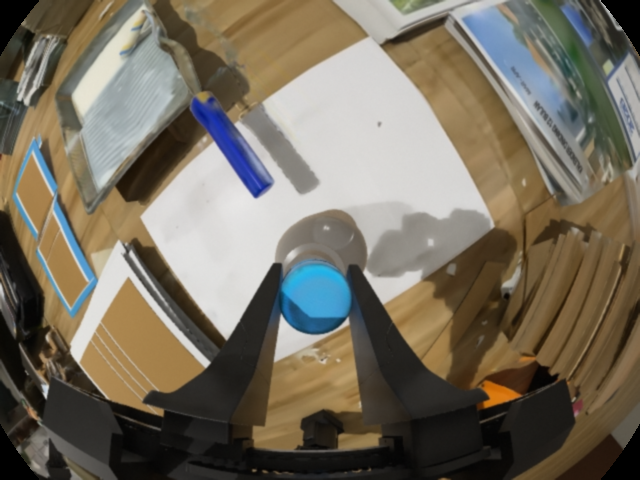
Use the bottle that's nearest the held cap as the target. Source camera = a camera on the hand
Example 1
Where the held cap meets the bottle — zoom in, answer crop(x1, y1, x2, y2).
crop(250, 220, 380, 350)
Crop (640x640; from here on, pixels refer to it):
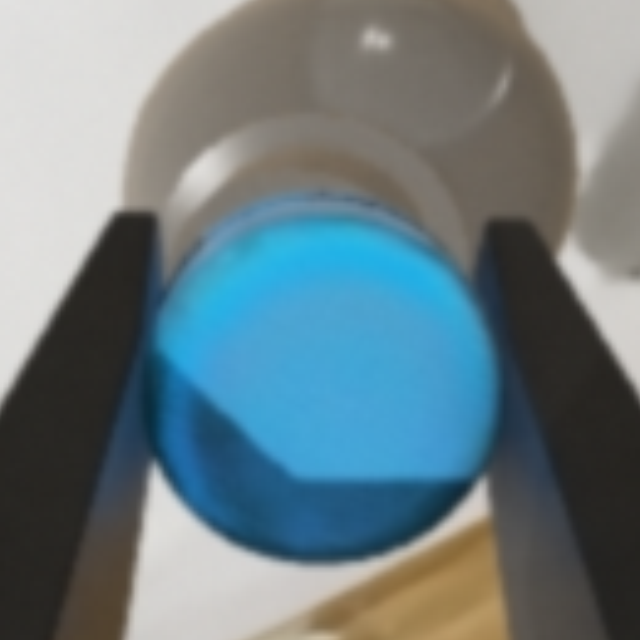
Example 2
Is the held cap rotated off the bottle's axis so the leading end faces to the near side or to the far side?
far side
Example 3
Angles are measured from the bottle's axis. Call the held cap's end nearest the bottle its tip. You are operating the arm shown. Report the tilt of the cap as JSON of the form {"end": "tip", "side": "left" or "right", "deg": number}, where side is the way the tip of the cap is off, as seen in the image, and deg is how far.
{"end": "tip", "side": "left", "deg": 5}
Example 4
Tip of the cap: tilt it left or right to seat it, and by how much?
Right by 5°
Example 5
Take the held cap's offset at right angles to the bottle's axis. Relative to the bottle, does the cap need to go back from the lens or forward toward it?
Forward toward the lens, 2.8 mm.
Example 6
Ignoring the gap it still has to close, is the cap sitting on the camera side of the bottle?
No
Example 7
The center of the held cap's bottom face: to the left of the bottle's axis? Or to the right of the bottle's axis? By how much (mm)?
right, 3.9 mm
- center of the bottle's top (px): x=293, y=294
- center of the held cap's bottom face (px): x=318, y=356
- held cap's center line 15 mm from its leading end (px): x=327, y=398
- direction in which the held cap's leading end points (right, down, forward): [-0.07, -0.03, 1.00]
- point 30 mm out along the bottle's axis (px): x=251, y=428
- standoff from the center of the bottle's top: 6.8 mm
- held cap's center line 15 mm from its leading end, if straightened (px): x=302, y=426
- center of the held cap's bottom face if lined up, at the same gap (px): x=285, y=319
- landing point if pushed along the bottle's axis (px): x=324, y=330
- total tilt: 13°
